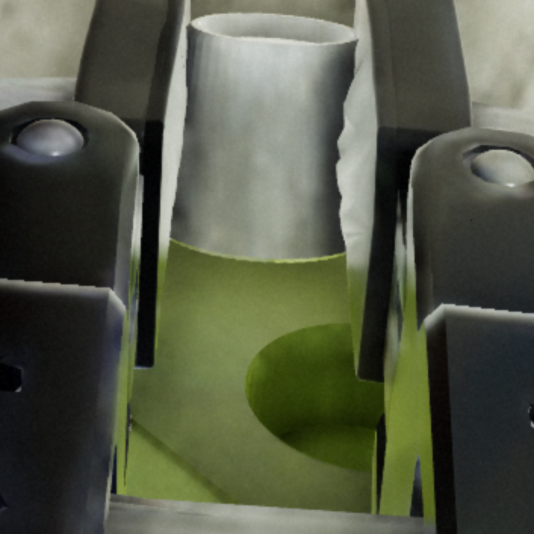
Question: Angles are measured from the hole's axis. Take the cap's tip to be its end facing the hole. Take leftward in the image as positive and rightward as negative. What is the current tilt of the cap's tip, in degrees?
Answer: -2.8°
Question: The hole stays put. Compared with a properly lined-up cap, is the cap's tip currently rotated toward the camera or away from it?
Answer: The tip is rotated 14.7° toward the camera.
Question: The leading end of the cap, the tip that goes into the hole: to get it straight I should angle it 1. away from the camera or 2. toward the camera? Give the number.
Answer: 1
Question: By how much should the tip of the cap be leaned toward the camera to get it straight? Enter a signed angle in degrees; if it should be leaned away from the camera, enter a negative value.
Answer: -14.7°
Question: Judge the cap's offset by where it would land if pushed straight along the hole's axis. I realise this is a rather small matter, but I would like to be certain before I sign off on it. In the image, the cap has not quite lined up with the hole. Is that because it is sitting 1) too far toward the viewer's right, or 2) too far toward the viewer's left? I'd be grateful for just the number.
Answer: 2
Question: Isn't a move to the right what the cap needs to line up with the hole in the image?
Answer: Yes
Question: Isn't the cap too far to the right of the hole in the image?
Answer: No
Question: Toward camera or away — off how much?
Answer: 10 mm away from the camera.
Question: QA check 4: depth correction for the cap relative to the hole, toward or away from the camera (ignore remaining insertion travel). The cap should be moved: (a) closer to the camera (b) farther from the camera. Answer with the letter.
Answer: a
